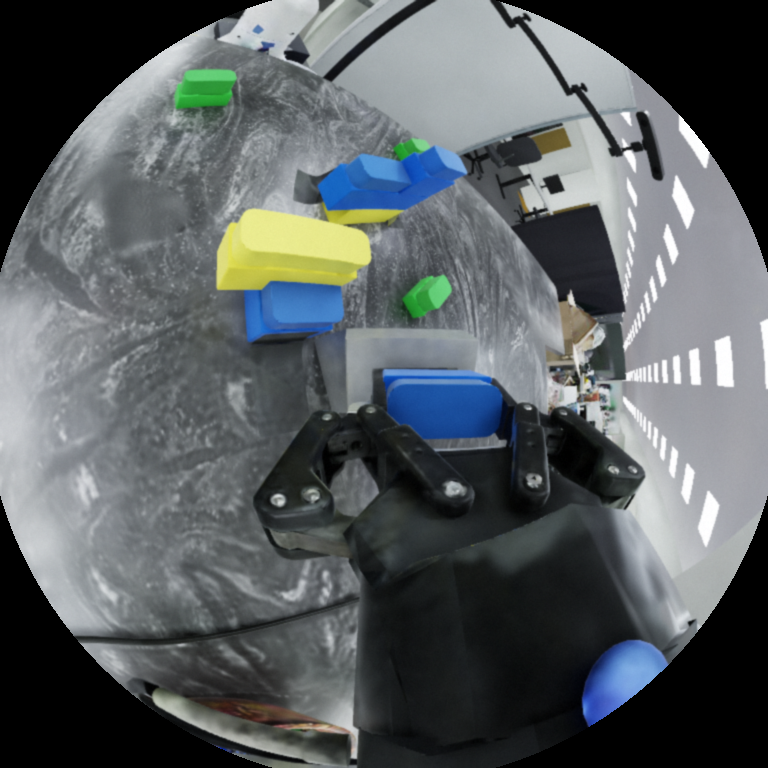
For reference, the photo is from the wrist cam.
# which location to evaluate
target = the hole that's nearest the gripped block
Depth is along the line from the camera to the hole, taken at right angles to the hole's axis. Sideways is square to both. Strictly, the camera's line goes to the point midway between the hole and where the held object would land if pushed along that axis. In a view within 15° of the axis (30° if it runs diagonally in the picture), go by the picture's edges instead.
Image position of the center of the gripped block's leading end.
(427, 391)

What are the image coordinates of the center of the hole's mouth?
(415, 388)

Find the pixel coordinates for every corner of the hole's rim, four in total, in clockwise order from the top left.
(372, 368), (458, 367), (452, 406), (371, 409)

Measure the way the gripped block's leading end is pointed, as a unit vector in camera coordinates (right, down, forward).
[-0.02, -0.15, 0.99]

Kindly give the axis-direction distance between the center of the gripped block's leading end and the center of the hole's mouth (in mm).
13

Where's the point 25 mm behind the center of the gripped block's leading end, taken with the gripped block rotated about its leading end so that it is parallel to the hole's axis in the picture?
(437, 408)

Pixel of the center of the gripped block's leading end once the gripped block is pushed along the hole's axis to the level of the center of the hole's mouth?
(423, 384)

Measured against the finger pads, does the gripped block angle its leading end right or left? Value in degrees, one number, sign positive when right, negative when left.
0

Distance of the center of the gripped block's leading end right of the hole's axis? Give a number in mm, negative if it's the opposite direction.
7

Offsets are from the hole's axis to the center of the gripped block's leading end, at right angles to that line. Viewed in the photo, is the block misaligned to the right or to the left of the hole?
Right

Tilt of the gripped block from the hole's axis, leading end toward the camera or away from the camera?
Away

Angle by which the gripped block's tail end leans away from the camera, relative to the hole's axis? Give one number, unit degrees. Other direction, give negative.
-15

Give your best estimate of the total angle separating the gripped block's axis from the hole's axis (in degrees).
15
